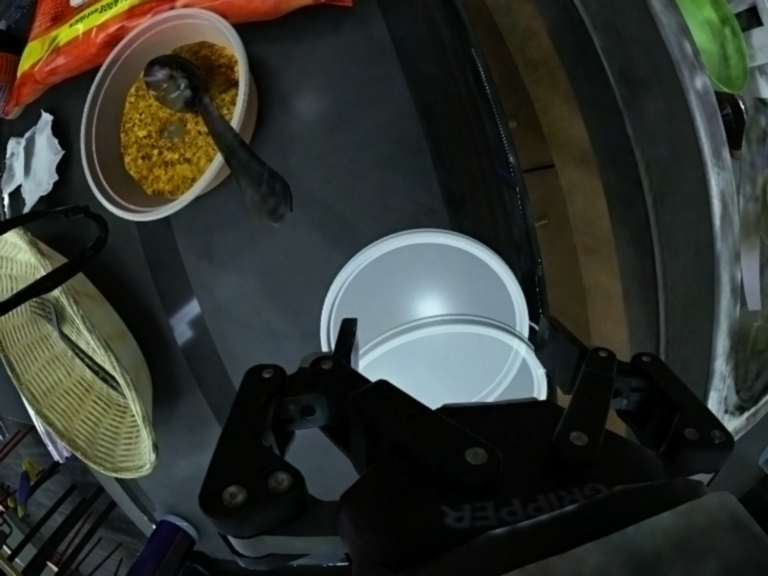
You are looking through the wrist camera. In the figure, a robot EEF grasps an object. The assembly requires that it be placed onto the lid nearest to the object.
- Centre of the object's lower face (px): [441, 409]
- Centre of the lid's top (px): [427, 340]
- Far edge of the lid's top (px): [445, 424]
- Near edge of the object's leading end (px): [422, 317]
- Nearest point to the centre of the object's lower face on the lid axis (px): [430, 352]
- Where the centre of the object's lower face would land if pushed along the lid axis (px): [438, 395]
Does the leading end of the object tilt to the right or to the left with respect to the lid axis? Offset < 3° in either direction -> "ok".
ok
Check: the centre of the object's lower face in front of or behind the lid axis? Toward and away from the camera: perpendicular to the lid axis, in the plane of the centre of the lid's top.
Behind
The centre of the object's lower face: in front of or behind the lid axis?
Behind
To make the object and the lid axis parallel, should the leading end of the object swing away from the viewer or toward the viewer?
Away
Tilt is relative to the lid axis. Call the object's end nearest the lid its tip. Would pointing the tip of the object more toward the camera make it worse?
Yes
